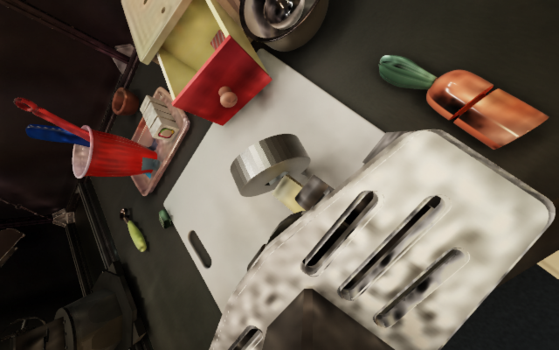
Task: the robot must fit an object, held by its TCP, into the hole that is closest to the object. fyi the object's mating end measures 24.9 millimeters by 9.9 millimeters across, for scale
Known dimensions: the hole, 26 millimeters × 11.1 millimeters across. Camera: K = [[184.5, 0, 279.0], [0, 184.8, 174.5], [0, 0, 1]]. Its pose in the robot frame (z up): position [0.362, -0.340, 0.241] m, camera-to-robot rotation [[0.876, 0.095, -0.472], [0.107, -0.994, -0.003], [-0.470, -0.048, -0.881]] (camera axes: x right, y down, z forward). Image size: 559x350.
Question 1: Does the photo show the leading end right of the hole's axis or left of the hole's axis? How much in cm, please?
Right, 0.04 cm

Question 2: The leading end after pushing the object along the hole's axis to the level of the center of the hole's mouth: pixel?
(277, 179)

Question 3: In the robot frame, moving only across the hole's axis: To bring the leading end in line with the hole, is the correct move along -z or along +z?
+z

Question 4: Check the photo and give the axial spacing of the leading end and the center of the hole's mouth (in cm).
0.51 cm

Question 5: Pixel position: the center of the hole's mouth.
(276, 178)

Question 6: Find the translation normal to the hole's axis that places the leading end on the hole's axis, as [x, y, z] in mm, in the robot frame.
[1.2, 0.9, 4.3]

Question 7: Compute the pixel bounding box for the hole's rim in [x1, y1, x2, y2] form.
[264, 171, 289, 185]

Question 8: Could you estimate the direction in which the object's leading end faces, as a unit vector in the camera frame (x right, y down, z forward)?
[-0.76, -0.59, 0.28]

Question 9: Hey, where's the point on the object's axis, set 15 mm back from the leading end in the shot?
(291, 193)

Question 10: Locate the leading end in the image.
(279, 184)

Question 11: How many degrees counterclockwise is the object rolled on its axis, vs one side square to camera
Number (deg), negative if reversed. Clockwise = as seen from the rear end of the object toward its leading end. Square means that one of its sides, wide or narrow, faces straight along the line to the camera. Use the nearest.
18

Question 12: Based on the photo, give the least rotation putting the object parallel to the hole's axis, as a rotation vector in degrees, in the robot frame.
[-6, -5, -22]

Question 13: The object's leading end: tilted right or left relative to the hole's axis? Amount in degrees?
Left, 24°

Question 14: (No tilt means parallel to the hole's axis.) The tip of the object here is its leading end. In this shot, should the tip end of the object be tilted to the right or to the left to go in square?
It should be tilted to the right.

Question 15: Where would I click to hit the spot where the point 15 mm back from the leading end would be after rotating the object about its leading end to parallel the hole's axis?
(286, 197)

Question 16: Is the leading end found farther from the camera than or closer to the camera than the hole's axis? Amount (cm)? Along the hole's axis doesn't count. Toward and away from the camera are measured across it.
Hard to tell from this view: somewhere between 0.20 cm closer and 1.40 cm farther. I'd look again from closer, or from another side.

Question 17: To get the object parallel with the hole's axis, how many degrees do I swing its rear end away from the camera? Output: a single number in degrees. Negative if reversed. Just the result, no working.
2
